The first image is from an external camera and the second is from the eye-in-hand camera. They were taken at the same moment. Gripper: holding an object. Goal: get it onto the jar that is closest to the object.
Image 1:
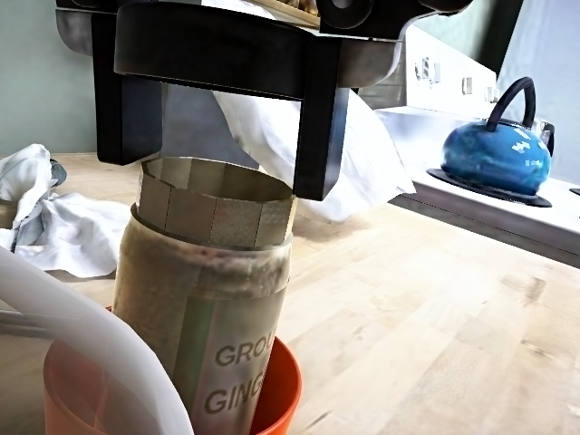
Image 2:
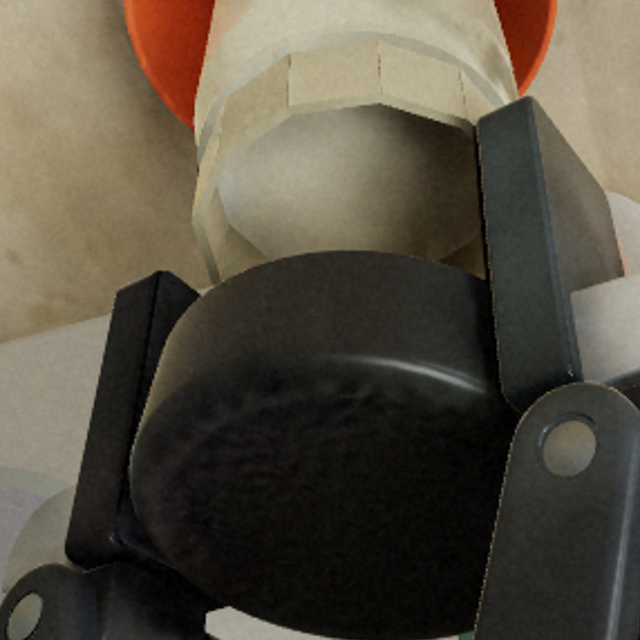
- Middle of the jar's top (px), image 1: (222, 177)
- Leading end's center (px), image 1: (217, 90)
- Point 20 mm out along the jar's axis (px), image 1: (235, 103)
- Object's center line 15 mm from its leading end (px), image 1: (223, 27)
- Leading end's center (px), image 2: (369, 403)
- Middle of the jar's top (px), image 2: (361, 232)
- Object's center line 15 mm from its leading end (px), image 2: (358, 520)
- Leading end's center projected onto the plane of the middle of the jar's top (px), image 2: (364, 267)
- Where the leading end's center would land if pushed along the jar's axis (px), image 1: (202, 177)
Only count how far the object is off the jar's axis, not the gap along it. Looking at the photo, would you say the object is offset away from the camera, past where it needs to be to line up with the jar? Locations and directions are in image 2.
Yes
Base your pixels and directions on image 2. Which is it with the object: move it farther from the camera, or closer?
Move it closer to the camera, 6.2 mm.
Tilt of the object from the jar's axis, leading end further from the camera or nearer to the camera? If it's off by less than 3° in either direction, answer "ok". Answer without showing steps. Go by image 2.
ok
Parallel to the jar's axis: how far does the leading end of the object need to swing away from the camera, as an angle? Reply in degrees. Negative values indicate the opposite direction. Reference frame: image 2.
1
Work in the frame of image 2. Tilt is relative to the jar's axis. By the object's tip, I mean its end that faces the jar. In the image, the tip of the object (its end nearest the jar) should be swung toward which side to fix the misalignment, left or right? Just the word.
left
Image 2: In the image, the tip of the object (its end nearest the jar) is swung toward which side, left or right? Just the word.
right
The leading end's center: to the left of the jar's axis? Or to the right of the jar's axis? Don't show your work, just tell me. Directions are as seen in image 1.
Left
